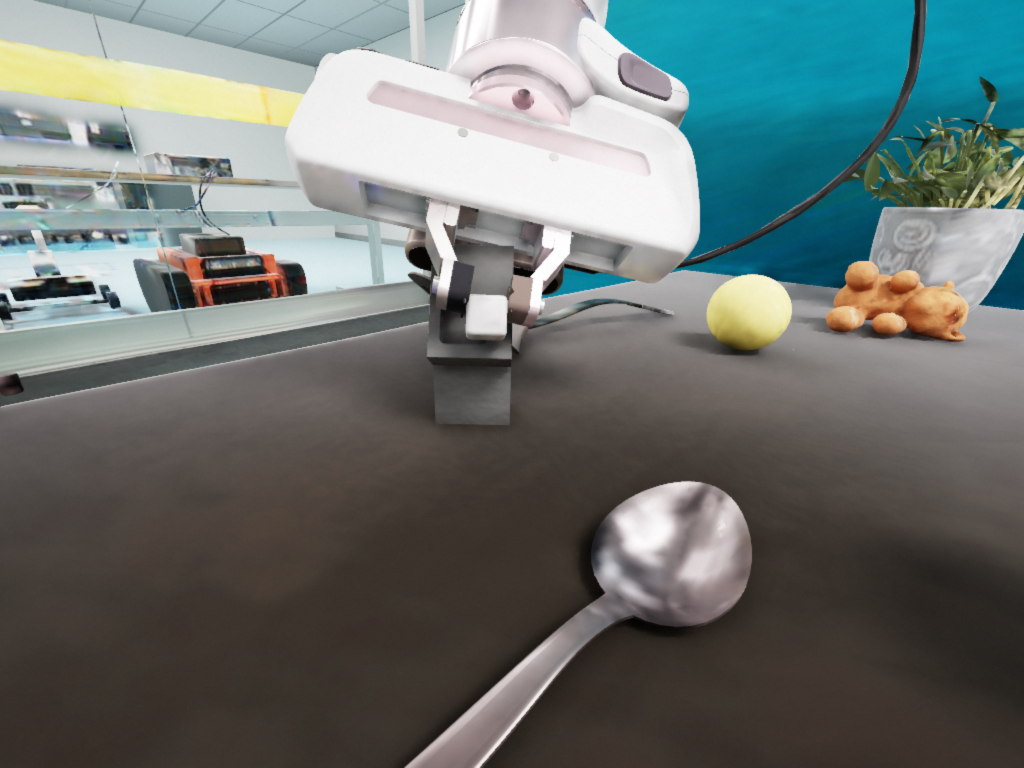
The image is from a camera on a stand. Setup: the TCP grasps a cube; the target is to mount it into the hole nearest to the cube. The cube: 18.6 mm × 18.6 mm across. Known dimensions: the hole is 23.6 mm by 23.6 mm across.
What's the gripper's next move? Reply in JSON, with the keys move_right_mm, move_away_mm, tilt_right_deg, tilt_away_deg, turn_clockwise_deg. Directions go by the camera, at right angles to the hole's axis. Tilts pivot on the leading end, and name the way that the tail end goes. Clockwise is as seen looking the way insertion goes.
{"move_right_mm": -10.4, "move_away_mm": 4.1, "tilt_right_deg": -3, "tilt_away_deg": 8, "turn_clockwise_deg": 0}
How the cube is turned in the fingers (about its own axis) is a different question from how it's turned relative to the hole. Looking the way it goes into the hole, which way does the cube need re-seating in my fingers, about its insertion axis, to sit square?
Clockwise
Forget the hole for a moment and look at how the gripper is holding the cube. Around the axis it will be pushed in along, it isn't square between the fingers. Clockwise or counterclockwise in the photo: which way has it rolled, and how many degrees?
counterclockwise, 8 degrees
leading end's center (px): [485, 321]
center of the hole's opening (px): [463, 320]
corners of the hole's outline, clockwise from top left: [441, 297], [488, 298], [486, 344], [439, 343]
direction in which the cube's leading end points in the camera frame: [-0.09, 0.04, 1.00]
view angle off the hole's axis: 18°
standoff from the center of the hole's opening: 3.8 mm
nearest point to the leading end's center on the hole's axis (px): [463, 318]
